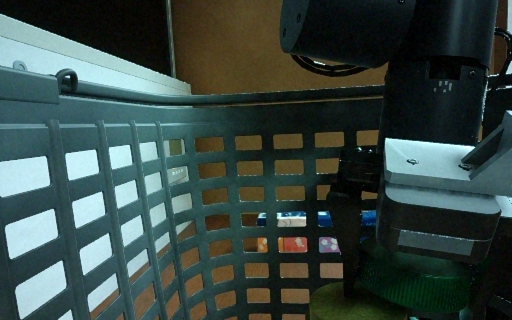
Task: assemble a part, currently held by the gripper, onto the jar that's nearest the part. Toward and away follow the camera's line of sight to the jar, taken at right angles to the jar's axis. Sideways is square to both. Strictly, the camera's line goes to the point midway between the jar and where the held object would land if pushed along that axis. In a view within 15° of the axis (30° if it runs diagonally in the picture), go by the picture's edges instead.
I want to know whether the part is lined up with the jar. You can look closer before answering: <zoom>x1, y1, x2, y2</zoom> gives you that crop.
<zoom>202, 10, 512, 320</zoom>
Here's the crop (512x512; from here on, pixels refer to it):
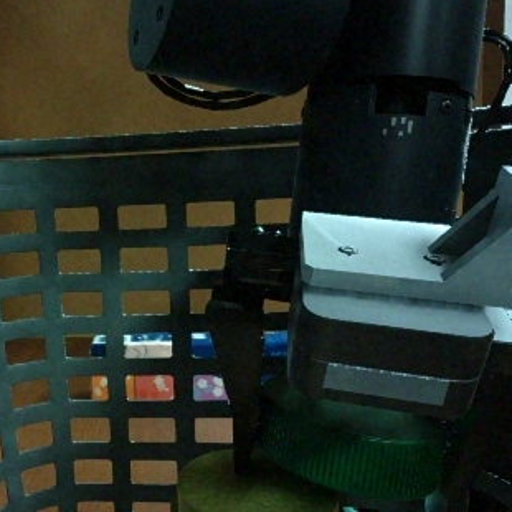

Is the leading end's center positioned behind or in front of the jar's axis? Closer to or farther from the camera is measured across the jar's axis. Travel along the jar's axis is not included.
behind

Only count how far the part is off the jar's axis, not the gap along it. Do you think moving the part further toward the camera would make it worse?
No
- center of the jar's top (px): [254, 482]
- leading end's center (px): [340, 452]
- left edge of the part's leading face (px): [252, 431]
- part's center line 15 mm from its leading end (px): [345, 415]
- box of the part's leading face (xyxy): [252, 416, 439, 500]
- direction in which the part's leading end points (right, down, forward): [-0.09, 0.99, 0.12]
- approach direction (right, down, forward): [0.05, 0.99, 0.10]
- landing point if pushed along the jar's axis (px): [340, 472]
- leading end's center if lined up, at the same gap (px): [254, 461]
